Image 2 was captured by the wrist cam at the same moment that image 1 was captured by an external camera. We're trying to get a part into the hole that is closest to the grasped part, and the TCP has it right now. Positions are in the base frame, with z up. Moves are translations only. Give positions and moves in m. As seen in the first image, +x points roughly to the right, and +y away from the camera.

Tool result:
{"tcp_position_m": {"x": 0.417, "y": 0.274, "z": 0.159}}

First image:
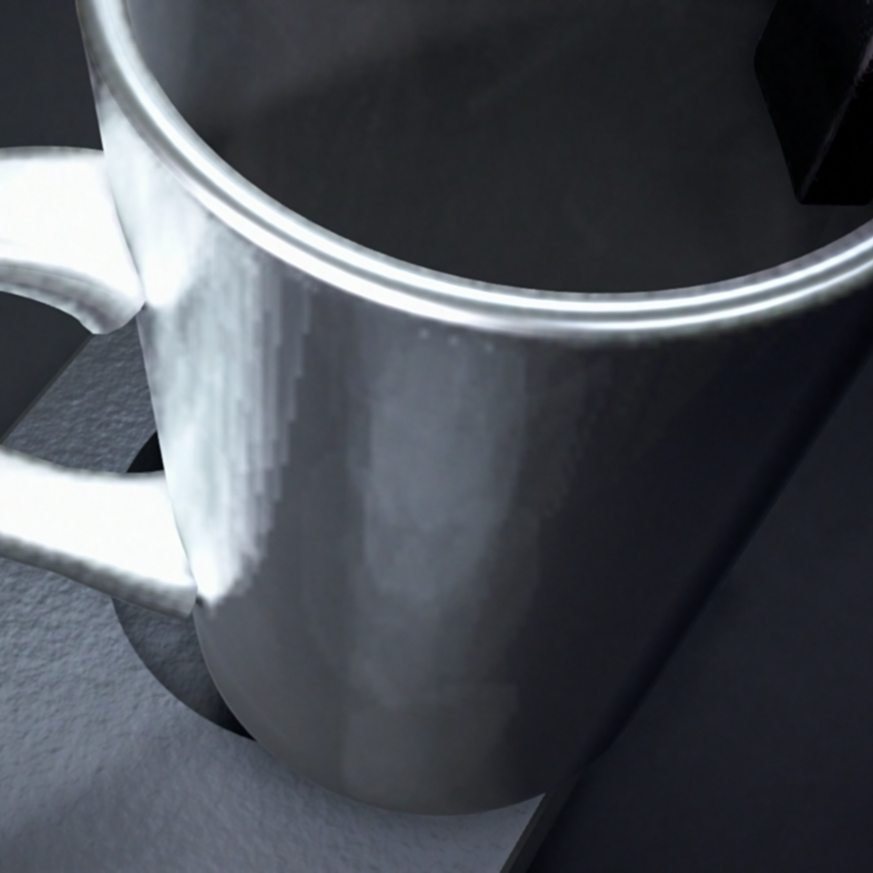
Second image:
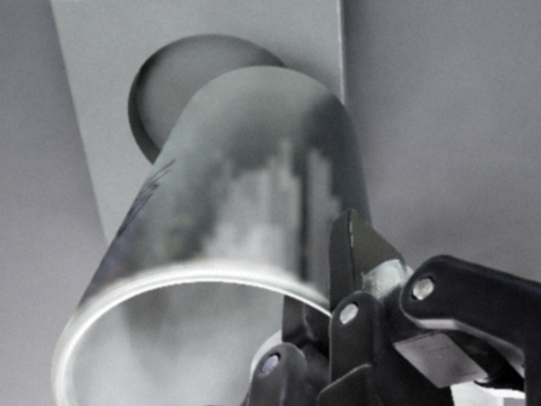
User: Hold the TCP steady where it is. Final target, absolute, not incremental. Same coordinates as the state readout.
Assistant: {"x": 0.417, "y": 0.274, "z": 0.159}
